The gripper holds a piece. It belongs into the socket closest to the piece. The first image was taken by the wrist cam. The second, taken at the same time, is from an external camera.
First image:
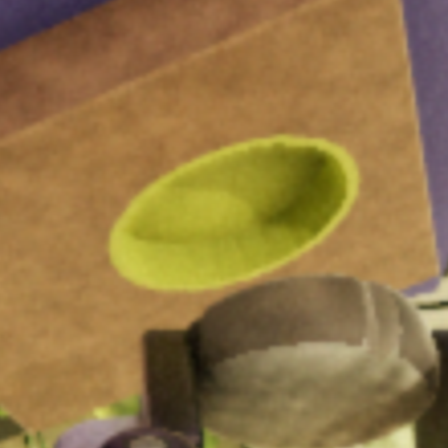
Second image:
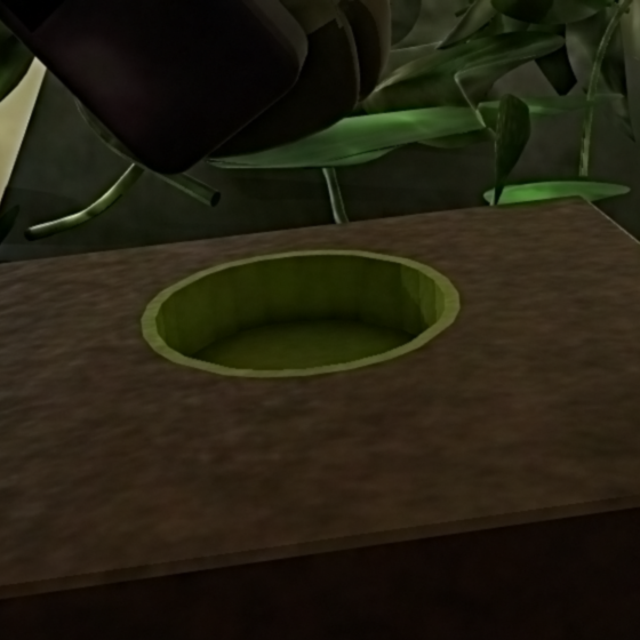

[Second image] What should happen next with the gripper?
Tilt the piece's tail end 7° right and 13° to the far side, pivoting on its leading end. Shift the piece 3.5 mm right and 3.5 mm to the near side. Then guide it straight in.
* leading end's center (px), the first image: [299, 328]
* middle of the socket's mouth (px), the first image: [234, 220]
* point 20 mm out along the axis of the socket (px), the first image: [269, 312]
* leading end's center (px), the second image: [252, 95]
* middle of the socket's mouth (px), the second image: [299, 306]
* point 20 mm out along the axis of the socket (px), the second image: [286, 153]
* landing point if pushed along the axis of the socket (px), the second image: [272, 299]
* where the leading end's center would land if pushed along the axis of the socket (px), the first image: [250, 202]

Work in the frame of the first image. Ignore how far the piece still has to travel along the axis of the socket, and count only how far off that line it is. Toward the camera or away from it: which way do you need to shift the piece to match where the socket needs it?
Away

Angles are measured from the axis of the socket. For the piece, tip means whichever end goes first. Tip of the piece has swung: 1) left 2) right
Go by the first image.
2

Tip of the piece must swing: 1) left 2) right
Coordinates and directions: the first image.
1
